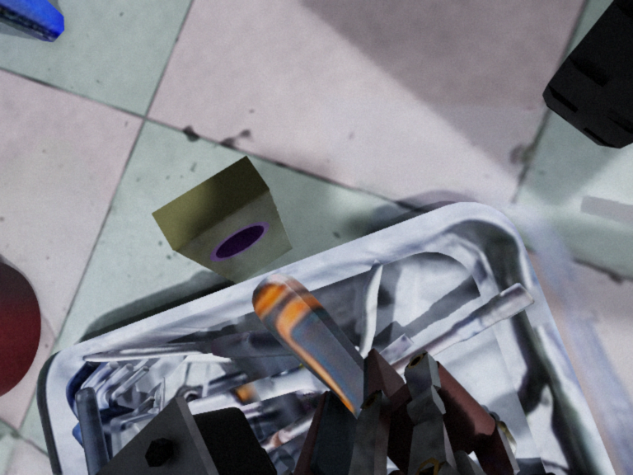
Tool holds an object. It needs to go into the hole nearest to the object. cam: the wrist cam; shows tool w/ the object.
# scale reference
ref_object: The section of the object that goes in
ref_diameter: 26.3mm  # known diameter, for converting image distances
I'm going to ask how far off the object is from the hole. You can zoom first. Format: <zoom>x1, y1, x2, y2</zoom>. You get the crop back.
<zoom>90, 155, 410, 475</zoom>
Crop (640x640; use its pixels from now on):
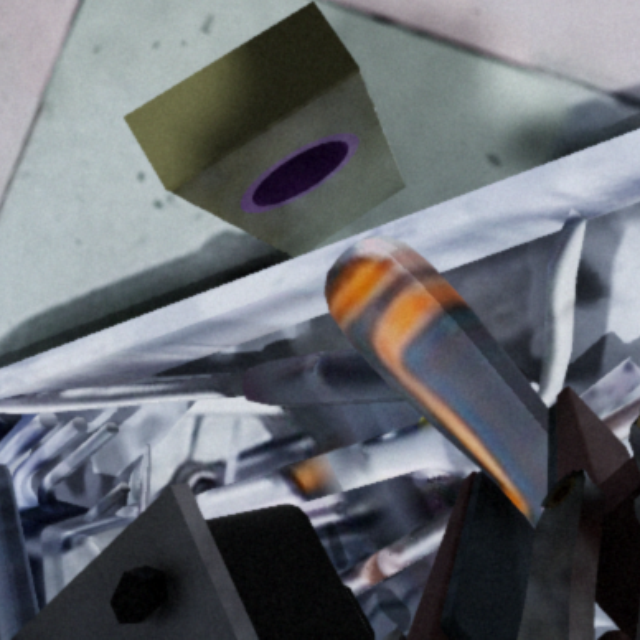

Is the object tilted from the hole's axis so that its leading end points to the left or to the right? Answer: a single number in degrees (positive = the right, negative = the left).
-10

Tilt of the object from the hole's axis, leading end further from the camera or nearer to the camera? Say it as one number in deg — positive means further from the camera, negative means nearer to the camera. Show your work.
If it were straight, the object would be seen about 78° from end-on
It's seen about 83° from end-on
Its rear end leans 83 - 78 = 5° further from the camera, so its leading end points nearer to the camera
So: -5

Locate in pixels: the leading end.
[345, 252]

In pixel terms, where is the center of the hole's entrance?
[301, 174]

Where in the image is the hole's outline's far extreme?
[310, 188]

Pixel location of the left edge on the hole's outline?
[253, 203]

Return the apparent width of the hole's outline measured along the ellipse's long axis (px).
111

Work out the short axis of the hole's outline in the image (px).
35

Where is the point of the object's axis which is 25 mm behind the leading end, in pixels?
[412, 325]

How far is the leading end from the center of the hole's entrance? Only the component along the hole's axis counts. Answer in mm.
24.4 mm

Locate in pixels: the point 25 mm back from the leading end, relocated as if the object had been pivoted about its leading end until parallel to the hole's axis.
[398, 336]

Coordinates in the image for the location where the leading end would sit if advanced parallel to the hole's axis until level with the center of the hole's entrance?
[296, 175]

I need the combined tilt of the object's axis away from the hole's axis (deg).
11
